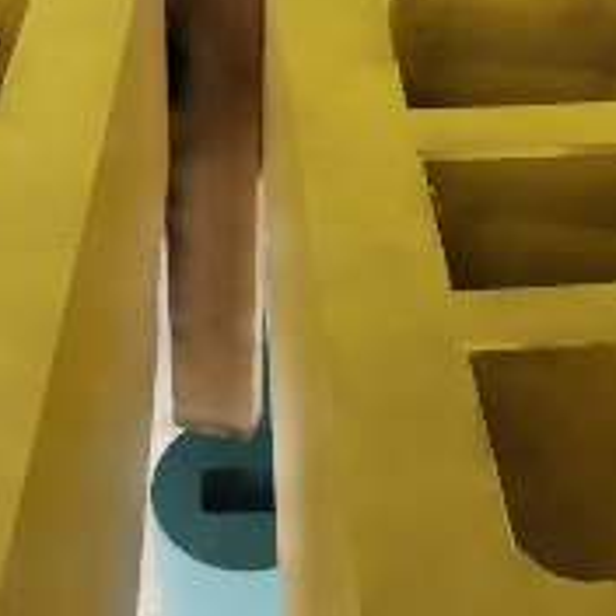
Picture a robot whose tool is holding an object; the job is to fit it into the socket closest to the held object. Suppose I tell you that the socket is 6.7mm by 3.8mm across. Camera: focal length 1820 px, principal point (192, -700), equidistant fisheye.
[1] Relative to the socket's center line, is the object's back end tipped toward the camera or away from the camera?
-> Away
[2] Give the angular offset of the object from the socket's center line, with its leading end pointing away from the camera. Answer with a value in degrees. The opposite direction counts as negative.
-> -5
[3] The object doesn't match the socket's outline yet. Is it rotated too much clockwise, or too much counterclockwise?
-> It's rotated too much clockwise.
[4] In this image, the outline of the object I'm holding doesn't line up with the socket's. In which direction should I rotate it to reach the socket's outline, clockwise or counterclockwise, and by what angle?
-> Counterclockwise, 13°.
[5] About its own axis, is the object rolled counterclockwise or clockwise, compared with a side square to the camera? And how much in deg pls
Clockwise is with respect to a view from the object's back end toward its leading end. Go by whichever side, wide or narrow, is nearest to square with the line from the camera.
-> Clockwise, 13 degrees
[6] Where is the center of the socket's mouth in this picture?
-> (246, 489)
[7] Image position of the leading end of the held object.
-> (216, 422)
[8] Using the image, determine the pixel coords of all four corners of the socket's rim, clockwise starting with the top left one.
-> (198, 468), (293, 465), (295, 511), (199, 513)
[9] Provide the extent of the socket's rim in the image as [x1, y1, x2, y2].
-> [198, 465, 295, 513]
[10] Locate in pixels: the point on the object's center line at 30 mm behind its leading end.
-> (214, 138)
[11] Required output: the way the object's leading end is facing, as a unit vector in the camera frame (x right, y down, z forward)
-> [0.01, 0.92, 0.39]
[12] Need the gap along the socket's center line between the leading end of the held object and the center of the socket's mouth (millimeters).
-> 12.9 mm
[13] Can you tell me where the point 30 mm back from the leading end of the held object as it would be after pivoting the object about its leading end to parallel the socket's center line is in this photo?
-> (215, 173)
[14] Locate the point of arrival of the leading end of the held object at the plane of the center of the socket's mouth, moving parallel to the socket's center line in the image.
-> (217, 499)
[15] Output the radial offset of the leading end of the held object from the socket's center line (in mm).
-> 2.2 mm
